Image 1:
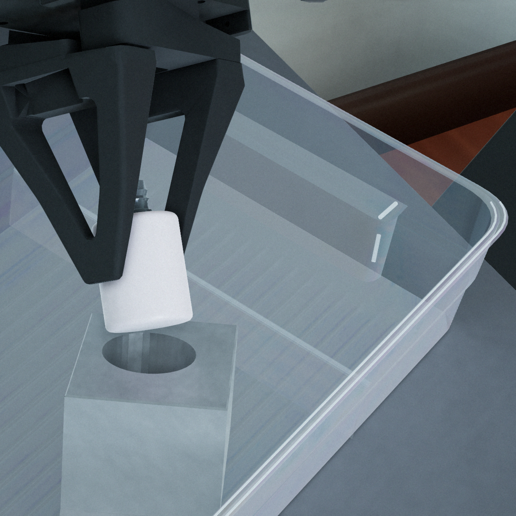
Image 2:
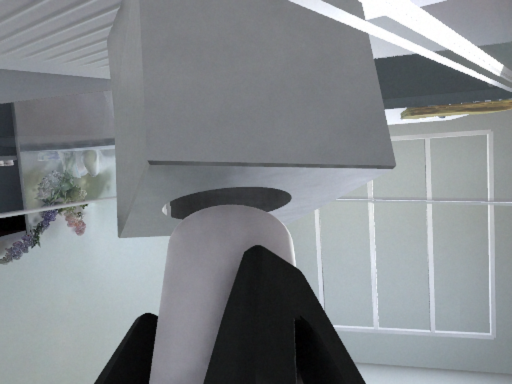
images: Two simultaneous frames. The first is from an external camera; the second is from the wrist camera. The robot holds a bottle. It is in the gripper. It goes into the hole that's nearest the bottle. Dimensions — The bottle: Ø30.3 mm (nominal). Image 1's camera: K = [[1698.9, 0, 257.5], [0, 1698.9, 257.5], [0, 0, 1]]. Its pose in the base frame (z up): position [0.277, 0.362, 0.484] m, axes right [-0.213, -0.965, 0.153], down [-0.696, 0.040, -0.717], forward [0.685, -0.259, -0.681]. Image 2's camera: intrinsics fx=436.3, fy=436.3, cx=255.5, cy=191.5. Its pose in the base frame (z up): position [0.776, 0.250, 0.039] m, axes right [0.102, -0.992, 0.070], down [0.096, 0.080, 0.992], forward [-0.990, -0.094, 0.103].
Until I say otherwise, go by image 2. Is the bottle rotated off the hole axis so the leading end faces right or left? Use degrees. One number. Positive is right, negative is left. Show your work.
Leading end at (231, 244)
10 mm back along its center line: (231, 278)
If it were straight, that would be at (235, 285)
The difference has a component of 3.2 px left
At about 4.25 px/mm, that's 3.2 / 4.25 = 0.8 mm
Its tail end leans asin(0.8 / 10) = 5° that way, so its leading end points right
Answer: 5

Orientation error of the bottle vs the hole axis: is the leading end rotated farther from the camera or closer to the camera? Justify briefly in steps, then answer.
If it were straight, the bottle would be seen about 81° from end-on
It's seen about 50° from end-on
Its tail end leans 81 - 50 = 31° closer to the camera, so its leading end points farther from the camera
Answer: farther

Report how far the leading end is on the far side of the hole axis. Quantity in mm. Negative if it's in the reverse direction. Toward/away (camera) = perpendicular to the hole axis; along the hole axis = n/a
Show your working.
Image 2: leading end at (231, 244), hole at (227, 205)
Image 1: leading end at (150, 326), hole at (149, 352)
Let g be the gap along the axis, d the offset away from image 2's camera, and s the offset to the right in image 2
s ≈ -0.2 mm
In image 2 it looks 9.6 mm out along the axis: 0.97 g + 0.24 d = 9.6
In image 1 it looks 9.1 mm out along the axis: 0.9 g - 0.42 d + 0.11 s = 9.1
Solving: g = 10.0 mm, d = -0.3 mm
Answer: -0.3

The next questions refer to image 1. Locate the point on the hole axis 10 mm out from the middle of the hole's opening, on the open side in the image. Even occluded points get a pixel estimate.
(150, 326)

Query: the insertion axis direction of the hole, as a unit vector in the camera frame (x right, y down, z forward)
[-0.07, 0.92, 0.38]

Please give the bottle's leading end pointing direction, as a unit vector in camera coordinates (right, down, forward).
[0.15, 0.98, -0.11]

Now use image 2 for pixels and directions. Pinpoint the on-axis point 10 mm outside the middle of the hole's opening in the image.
(231, 244)

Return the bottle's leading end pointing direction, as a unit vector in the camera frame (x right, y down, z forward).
[-0.04, -0.68, 0.73]

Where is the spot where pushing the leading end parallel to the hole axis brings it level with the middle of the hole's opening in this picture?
(227, 205)

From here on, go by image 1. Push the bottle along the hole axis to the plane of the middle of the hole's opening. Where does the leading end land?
(148, 352)

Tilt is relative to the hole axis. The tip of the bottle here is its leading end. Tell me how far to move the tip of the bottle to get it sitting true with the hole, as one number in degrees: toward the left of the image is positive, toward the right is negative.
12°
